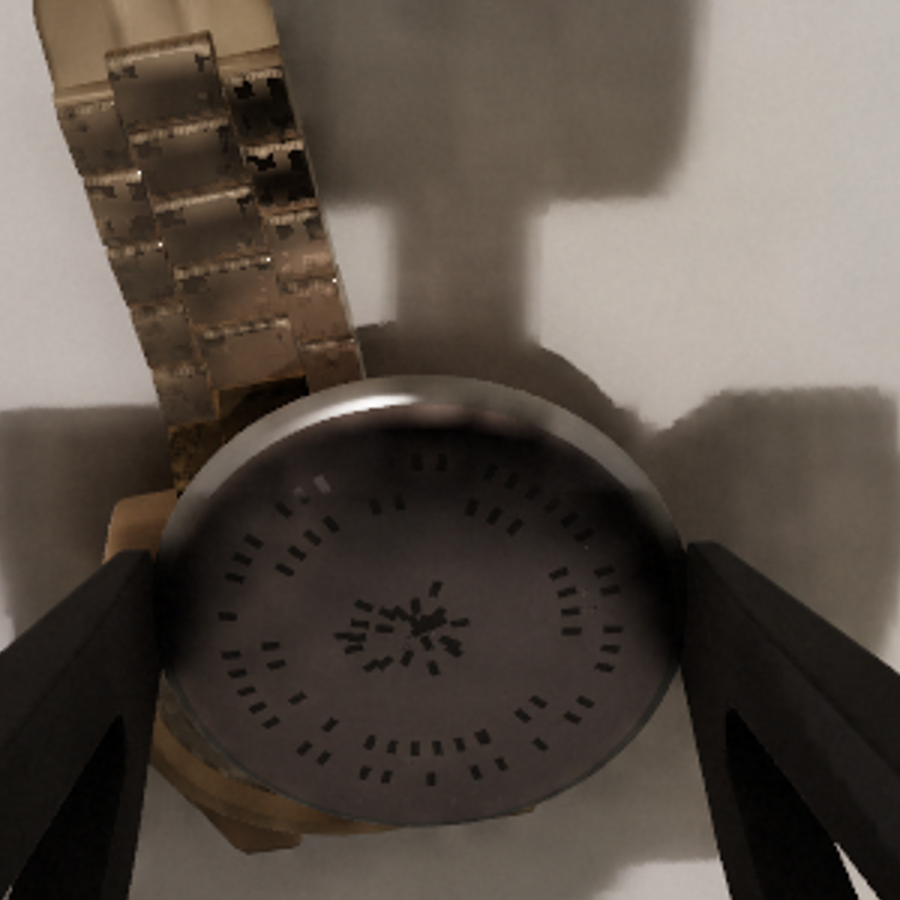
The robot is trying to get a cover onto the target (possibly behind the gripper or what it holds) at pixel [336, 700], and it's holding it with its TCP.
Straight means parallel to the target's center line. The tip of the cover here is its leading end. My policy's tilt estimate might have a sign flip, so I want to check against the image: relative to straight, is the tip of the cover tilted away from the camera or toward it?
The tip is tilted away from the camera.

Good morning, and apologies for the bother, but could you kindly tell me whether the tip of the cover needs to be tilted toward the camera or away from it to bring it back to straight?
Toward

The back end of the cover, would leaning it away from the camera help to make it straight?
Yes

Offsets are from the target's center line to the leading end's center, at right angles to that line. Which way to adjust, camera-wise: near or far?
Far.

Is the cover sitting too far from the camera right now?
No

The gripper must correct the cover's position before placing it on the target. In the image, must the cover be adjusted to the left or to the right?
To the left

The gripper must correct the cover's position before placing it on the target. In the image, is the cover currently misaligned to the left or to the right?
To the right
